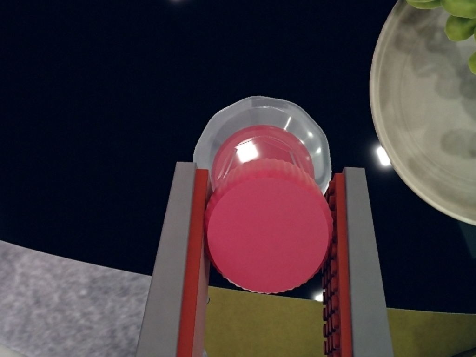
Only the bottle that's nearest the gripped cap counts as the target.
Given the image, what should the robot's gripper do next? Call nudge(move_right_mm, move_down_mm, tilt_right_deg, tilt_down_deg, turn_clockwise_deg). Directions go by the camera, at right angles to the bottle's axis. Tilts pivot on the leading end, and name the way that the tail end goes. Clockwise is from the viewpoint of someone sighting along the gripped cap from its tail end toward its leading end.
nudge(-1.2, -8.3, 0, -7, 0)
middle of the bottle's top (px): (262, 181)
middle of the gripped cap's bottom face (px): (267, 216)
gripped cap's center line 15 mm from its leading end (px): (267, 235)
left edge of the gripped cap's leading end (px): (208, 215)
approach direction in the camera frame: [0.05, -0.08, 1.00]
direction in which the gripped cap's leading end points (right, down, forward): [0.06, -0.20, 0.98]
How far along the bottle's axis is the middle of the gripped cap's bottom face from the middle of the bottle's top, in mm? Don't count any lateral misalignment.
Unclear when looking along the axis: probably 6 to 20 mm. A look from the side would help.
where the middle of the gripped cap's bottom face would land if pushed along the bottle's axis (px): (266, 211)
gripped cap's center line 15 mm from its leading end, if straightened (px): (268, 226)
